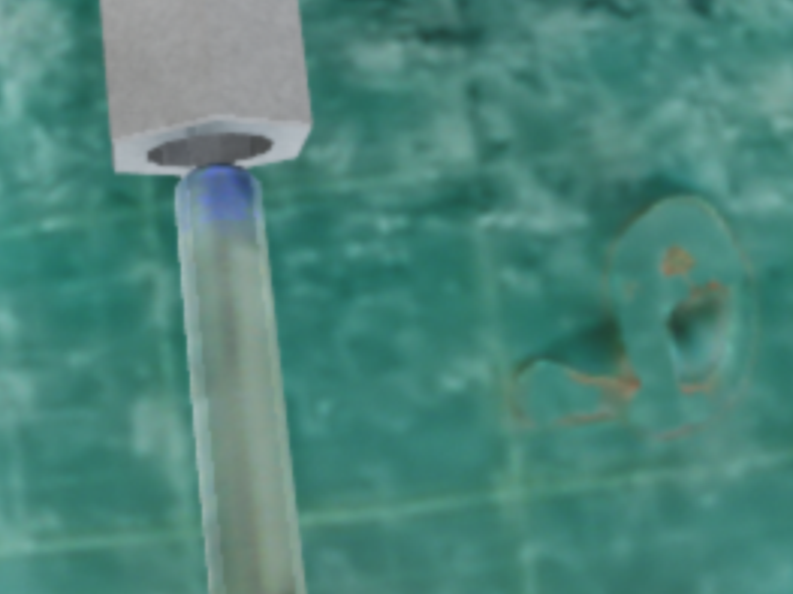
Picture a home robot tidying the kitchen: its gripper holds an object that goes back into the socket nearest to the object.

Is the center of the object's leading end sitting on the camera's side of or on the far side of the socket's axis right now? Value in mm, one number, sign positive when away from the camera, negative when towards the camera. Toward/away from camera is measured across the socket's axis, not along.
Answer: -9.9
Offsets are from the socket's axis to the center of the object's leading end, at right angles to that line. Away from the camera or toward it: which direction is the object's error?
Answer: Toward the camera.
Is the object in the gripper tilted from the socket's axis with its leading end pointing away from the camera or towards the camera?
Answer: away
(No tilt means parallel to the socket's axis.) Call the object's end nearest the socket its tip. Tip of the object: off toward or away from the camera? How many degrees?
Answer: Away, 14°
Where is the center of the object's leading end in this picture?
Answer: (216, 178)
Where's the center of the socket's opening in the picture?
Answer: (209, 150)
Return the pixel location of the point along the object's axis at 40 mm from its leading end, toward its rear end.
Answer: (252, 539)
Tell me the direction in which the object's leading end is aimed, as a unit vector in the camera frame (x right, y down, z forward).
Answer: [-0.11, -0.93, 0.35]
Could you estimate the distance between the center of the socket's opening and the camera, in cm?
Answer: 15.6 cm
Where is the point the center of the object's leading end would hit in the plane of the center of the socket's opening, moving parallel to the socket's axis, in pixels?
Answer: (211, 128)
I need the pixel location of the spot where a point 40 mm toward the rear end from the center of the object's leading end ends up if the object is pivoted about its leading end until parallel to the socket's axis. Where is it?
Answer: (255, 545)
